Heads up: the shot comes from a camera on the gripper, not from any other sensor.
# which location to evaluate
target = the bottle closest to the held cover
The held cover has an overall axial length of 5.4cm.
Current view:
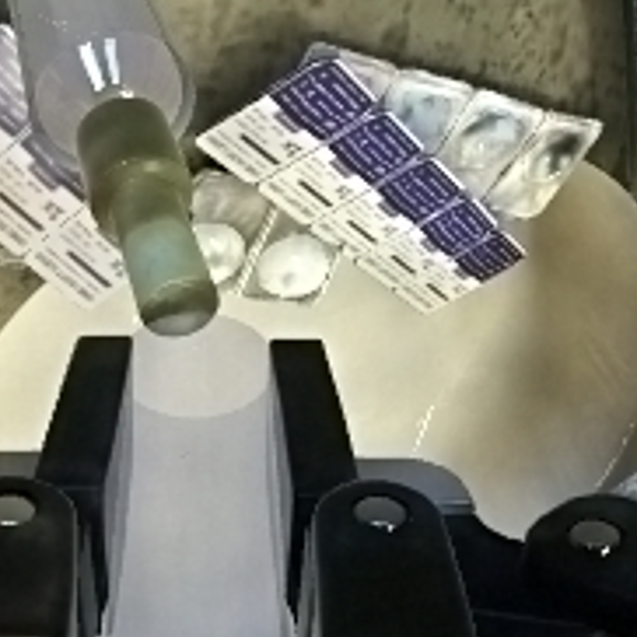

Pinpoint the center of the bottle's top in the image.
[181, 312]

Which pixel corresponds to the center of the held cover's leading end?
[195, 368]

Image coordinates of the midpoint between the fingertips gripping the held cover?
[199, 402]

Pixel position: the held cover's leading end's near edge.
[177, 312]

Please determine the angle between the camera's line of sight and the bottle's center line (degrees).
45 degrees

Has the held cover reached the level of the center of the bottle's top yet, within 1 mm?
no

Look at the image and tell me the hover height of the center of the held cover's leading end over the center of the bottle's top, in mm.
13.3 mm

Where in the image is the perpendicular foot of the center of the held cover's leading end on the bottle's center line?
[203, 375]

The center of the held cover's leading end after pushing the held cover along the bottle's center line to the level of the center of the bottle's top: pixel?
[174, 304]

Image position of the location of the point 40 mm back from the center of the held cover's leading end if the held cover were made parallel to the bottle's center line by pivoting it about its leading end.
[284, 617]

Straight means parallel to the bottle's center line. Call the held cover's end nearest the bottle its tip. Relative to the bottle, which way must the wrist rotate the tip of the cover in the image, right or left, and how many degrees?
Left, 13 degrees

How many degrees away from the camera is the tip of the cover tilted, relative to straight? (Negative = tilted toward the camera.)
3°

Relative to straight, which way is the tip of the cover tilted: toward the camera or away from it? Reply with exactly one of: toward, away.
away

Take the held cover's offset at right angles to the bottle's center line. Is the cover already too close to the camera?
Yes

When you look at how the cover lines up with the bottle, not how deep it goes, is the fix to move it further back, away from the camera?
Yes
